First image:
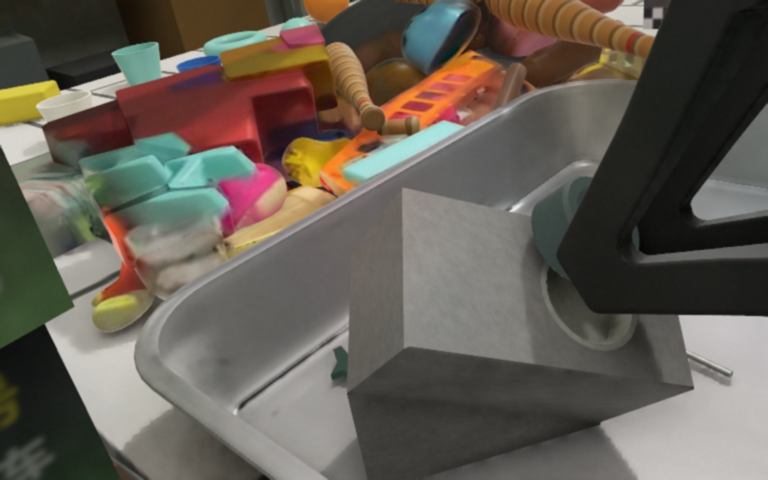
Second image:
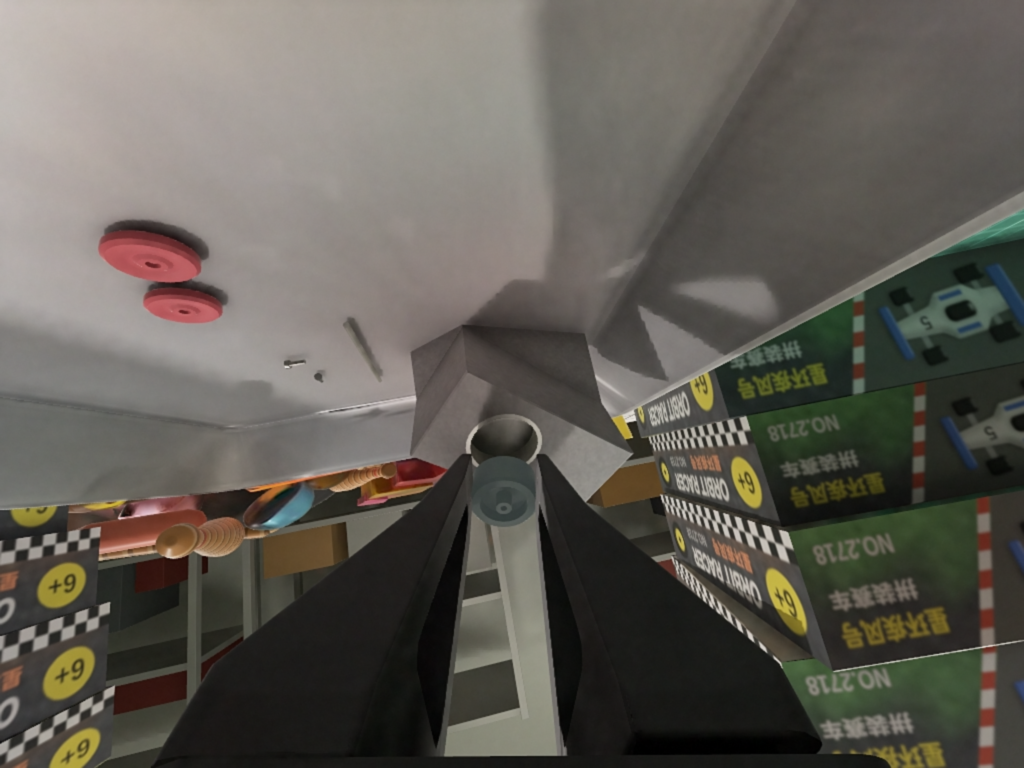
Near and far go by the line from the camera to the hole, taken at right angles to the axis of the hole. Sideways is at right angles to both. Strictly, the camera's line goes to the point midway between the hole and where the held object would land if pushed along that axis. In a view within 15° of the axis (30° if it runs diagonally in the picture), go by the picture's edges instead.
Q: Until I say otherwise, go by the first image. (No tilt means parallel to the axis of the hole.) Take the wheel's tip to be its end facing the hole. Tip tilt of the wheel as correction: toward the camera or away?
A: As correction, the tip should be tilted 8° away from the camera.
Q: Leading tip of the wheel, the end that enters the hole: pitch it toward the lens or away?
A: Away
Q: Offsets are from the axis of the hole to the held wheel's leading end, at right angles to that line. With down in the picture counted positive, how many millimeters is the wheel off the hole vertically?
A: -12.3 mm
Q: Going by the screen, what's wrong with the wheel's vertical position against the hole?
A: It's high
